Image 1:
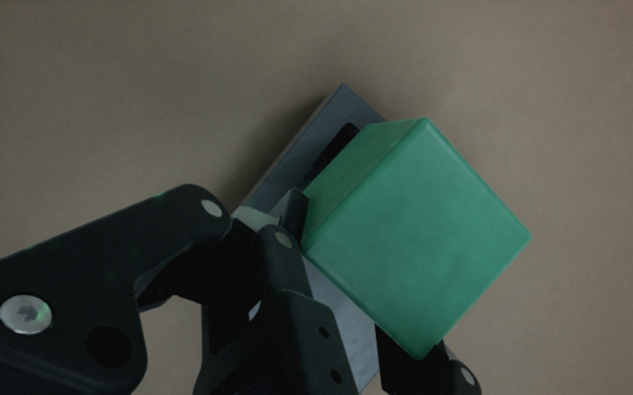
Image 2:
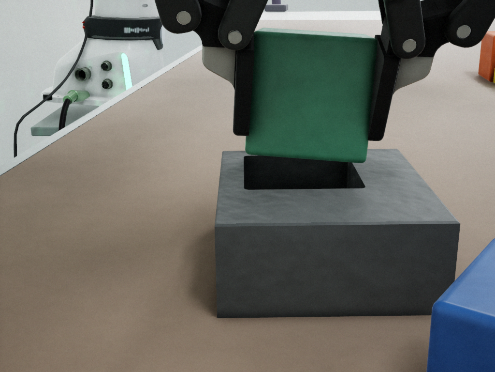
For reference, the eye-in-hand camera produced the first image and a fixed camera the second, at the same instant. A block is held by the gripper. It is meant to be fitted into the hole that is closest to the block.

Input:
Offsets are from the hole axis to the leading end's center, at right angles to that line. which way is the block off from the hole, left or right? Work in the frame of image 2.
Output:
right
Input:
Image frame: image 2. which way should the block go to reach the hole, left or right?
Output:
left
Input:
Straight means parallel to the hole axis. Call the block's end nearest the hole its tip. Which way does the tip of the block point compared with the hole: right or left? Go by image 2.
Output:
Left
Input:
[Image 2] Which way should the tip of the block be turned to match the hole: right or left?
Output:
Right
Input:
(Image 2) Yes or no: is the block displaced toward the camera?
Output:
No
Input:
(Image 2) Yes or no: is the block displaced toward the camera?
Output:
No
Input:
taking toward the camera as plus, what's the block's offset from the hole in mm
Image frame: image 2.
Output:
-1 mm
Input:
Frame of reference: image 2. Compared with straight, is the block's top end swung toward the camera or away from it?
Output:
The top end is swung away from the camera.
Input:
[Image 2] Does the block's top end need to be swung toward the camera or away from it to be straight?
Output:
The top end needs to be swung toward the camera.
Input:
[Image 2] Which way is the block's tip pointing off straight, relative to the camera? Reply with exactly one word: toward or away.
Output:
toward
